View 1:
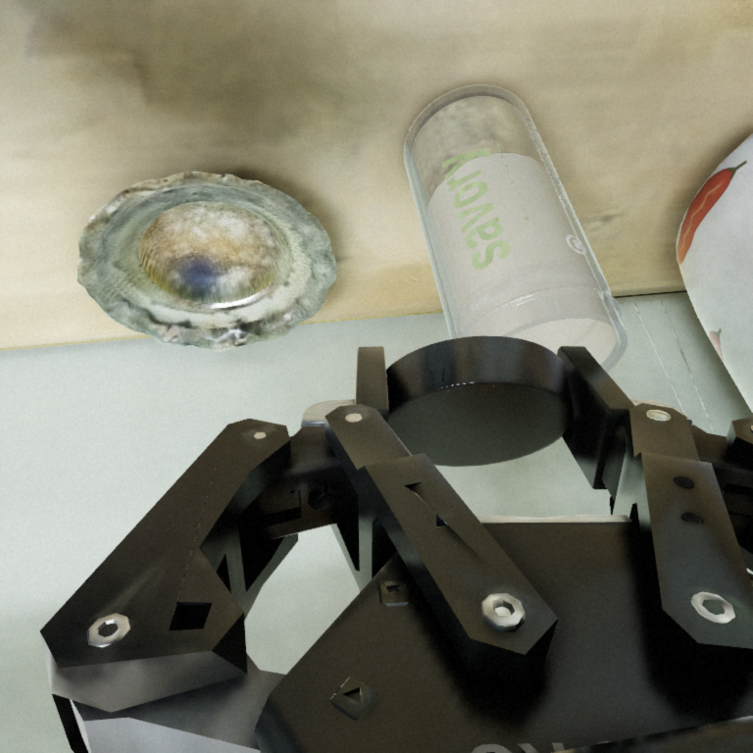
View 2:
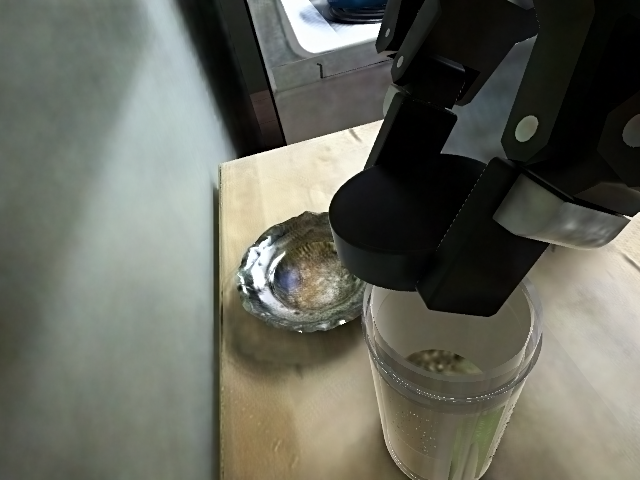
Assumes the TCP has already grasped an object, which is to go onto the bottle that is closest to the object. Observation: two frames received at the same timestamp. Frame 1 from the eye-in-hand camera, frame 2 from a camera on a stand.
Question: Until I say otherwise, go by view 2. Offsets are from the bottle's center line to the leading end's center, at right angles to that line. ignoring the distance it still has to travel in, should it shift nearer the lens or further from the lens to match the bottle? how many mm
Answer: nearer the lens, 21.3 mm

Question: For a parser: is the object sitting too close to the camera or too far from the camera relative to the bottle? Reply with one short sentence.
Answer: It is too far from the camera.

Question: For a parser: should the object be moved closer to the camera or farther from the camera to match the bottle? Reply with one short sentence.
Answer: It should be moved closer to the camera.

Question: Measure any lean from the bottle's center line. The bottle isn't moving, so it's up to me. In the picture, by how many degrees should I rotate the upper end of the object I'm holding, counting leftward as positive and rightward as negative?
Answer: -5°

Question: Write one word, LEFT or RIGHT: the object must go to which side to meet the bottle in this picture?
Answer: RIGHT

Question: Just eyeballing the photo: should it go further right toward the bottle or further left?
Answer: It should go further right.

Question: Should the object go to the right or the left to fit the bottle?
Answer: It should go to the right.

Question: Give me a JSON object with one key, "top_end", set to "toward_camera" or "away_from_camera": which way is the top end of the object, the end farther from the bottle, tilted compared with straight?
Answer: {"top_end": "away_from_camera"}
